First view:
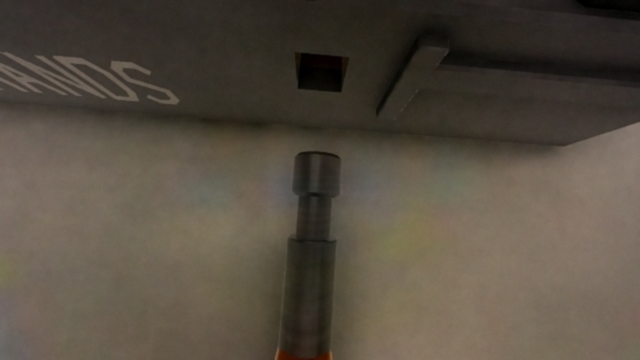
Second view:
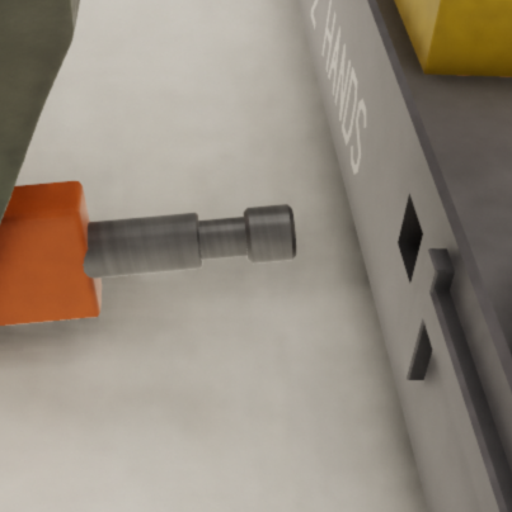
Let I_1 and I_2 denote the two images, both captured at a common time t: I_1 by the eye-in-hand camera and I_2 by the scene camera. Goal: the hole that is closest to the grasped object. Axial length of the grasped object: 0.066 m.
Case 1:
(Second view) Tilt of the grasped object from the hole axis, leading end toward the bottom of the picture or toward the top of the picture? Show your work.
Leading end at (293, 231)
30 mm back along its center line: (81, 251)
If it were straight, that would be at (78, 230)
The difference has a component of 21.1 px toward the bottom of the picture
At about 7.16 px/mm, that's 21.1 / 7.16 = 2.9 mm
Its rear end leans asin(2.9 / 30) = 6° that way, so its leading end points toward the top of the picture
Answer: up

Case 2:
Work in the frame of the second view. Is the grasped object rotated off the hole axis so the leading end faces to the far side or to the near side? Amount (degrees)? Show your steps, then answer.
If it were straight, the grasped object would be seen about 81° from end-on
It's seen about 86° from end-on
Its rear end leans 86 - 81 = 5° to the far side, so its leading end points to the near side
Answer: 5° to the near side

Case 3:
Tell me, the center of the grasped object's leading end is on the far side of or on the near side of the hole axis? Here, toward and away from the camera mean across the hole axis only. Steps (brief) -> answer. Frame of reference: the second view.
The second view: leading end at (293, 231), hole at (410, 238)
The first view: leading end at (318, 156), hole at (320, 74)
Let g be the gap along the axis, d the offset away from the second view's camera, and s the offset downward in the second view
s ≈ -0.8 mm
In the second view it looks 16.2 mm out along the axis: 0.96 g + 0.26 d = 16.2
In the first view it looks 0.6 mm across the axis (right is positive): -0.78 d + 0.62 s = 0.6
Solving: g = 17.3 mm, d = -1.4 mm
Answer: near side
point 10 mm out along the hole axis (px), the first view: (317, 121)
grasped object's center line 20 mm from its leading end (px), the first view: (309, 280)
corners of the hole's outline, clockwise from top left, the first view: (294, 52), (349, 57), (341, 92), (297, 88)
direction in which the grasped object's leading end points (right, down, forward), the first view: [0.07, -0.99, 0.10]
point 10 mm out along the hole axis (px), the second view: (341, 238)
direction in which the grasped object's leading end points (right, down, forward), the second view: [1.00, -0.09, 0.00]
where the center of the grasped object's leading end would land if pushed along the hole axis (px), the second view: (412, 232)
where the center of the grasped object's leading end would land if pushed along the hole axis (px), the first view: (324, 68)
